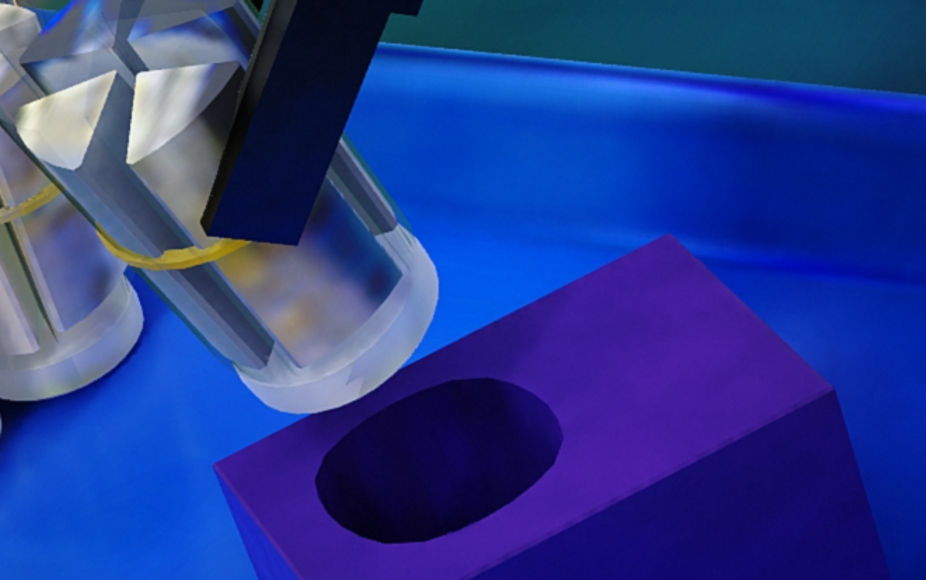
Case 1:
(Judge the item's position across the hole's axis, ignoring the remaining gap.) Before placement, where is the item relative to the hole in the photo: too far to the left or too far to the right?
It's too far to the left.

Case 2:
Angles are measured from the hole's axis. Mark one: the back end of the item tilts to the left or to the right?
left

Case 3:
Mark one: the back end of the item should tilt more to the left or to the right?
right

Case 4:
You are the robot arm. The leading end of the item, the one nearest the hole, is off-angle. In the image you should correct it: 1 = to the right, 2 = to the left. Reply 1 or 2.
2

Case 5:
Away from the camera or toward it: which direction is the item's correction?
Toward the camera.

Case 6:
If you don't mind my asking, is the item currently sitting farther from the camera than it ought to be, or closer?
farther

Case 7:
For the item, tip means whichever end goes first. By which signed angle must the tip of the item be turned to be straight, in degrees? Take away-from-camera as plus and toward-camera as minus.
-8°

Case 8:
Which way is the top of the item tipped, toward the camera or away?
toward
